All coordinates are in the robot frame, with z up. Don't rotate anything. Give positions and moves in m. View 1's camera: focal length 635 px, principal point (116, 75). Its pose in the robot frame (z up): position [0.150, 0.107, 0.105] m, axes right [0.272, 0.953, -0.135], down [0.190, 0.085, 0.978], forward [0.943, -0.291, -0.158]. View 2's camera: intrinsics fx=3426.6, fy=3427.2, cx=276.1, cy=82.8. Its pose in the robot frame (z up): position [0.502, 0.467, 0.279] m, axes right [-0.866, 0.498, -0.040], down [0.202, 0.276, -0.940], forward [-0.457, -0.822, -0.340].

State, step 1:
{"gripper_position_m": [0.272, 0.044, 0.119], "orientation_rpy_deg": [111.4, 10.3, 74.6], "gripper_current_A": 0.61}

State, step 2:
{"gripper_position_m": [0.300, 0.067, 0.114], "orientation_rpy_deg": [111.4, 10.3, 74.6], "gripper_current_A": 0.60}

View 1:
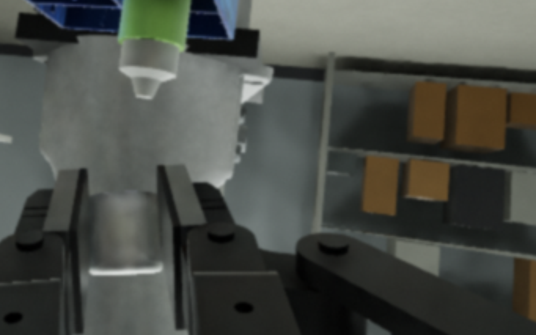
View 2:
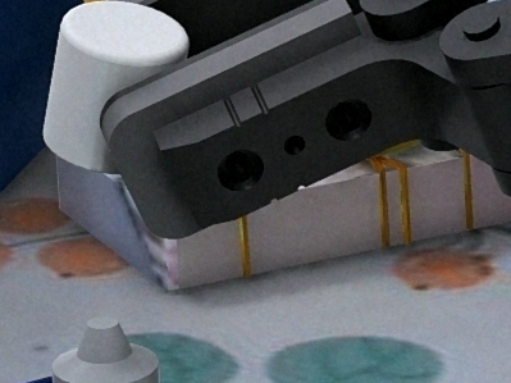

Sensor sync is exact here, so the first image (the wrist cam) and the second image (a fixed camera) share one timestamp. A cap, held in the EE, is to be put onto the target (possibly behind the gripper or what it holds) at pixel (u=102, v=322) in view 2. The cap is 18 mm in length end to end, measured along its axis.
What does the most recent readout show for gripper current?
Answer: 0.60 A
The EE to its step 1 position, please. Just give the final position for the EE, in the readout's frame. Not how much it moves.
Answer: [0.272, 0.044, 0.119]
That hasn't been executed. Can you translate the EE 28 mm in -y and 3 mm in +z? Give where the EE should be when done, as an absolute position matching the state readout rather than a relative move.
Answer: [0.300, 0.039, 0.117]
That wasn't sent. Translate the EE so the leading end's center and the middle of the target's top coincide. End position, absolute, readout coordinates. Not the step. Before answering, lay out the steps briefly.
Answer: Now at [0.300, 0.067, 0.114]
Move by [0.003, 0.001, -0.026]
x: 0.300 + 0.003 = 0.303
y: 0.067 + 0.001 = 0.068
z: 0.114 - 0.026 = 0.088
Answer: [0.303, 0.068, 0.088]
